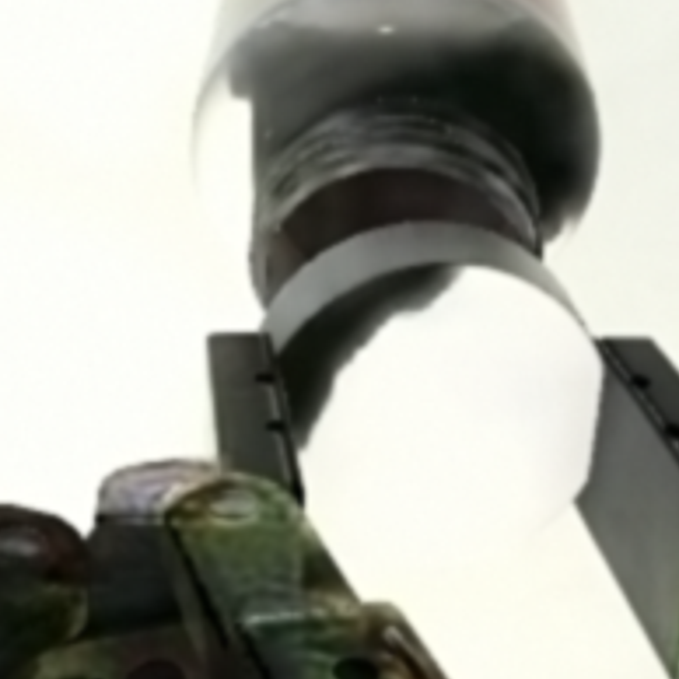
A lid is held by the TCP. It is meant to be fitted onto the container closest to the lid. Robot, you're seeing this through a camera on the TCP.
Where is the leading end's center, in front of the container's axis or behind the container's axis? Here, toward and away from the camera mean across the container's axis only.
behind

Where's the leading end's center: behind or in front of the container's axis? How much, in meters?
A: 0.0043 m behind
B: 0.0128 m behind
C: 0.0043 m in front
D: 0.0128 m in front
A

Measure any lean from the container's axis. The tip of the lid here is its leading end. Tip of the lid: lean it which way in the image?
Right

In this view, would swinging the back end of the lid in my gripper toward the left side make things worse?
No

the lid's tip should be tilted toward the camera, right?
yes
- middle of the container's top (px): (394, 277)
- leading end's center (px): (415, 377)
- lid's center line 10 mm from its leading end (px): (431, 419)
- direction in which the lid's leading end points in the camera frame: [-0.01, -0.39, 0.92]
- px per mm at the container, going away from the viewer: 6.4
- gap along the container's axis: 0.0142 m
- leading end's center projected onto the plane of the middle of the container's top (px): (412, 303)
